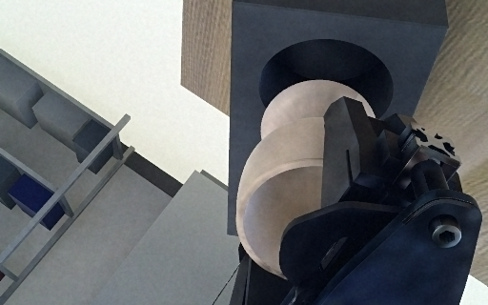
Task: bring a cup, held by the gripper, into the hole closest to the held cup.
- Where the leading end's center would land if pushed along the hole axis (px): (321, 95)
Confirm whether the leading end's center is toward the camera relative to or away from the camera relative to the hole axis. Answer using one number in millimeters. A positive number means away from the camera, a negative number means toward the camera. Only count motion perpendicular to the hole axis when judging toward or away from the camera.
+2.0
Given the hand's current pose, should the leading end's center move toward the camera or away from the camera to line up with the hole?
Toward
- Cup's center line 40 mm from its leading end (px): (317, 193)
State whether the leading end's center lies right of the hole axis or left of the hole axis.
Left
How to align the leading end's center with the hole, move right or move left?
Right
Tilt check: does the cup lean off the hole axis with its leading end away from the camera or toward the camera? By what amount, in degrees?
Away, 19 degrees
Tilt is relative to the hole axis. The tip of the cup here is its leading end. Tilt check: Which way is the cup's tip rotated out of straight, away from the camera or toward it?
The tip is rotated 19° away from the camera.
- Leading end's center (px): (318, 130)
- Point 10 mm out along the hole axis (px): (323, 110)
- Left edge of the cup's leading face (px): (261, 127)
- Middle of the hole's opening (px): (324, 91)
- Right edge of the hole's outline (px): (392, 96)
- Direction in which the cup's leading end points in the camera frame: [0.12, -0.52, 0.84]
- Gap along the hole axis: 19.0 mm
